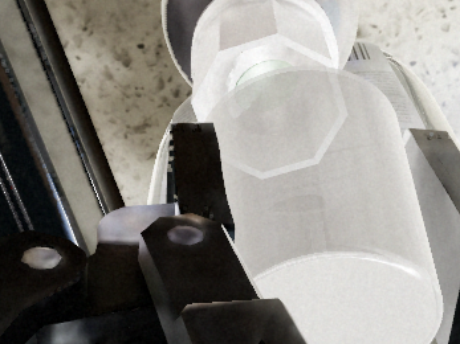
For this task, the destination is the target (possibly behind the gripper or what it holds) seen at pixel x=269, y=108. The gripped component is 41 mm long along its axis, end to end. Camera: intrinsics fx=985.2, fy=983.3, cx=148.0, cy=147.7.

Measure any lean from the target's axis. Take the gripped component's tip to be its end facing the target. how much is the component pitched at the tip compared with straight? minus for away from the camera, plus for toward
+19°

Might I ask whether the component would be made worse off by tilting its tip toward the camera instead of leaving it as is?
Yes

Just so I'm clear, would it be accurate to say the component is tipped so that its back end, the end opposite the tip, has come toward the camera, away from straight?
No

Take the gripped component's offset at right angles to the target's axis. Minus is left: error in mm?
4.2 mm

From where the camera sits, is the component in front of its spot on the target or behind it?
behind

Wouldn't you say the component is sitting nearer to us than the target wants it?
No
